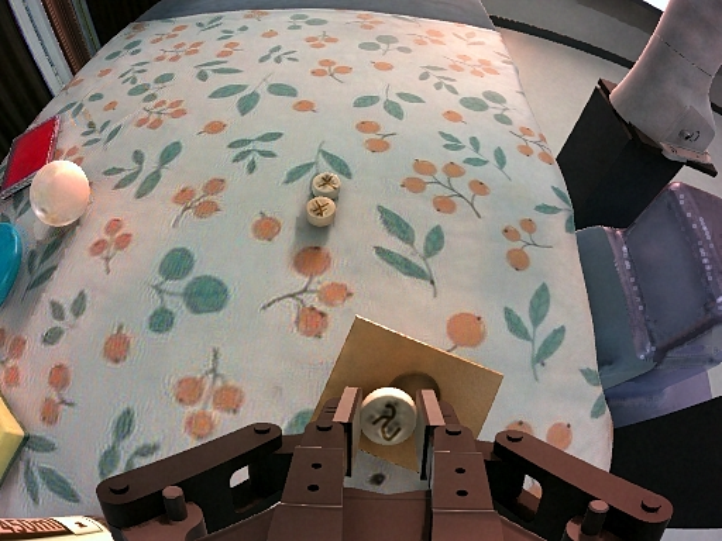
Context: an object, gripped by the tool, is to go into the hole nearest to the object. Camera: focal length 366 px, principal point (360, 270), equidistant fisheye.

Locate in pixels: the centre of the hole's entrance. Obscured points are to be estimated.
(413, 399)
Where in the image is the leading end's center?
(388, 412)
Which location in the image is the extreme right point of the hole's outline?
(441, 398)
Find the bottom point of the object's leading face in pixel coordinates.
(388, 436)
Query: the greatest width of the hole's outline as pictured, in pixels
57
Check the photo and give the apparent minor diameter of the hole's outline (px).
55
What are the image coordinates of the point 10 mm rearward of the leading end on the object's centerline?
(387, 421)
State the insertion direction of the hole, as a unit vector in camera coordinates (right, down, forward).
[0.09, 0.22, 0.97]
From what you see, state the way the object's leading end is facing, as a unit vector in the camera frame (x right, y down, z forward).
[0.09, 0.00, 1.00]
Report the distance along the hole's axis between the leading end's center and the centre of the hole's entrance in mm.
Unclear from nearly end-on: probably 9 to 27 mm. A side view would help.
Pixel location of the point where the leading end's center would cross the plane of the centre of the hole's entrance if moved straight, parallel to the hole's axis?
(388, 406)
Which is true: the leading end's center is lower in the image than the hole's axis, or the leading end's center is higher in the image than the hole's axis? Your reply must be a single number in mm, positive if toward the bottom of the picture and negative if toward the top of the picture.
3.5
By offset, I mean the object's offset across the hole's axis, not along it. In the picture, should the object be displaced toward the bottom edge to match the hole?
No
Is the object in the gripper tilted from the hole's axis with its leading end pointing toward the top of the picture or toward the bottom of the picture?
up
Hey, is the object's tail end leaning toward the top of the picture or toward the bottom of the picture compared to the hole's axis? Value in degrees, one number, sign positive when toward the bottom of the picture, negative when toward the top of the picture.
12
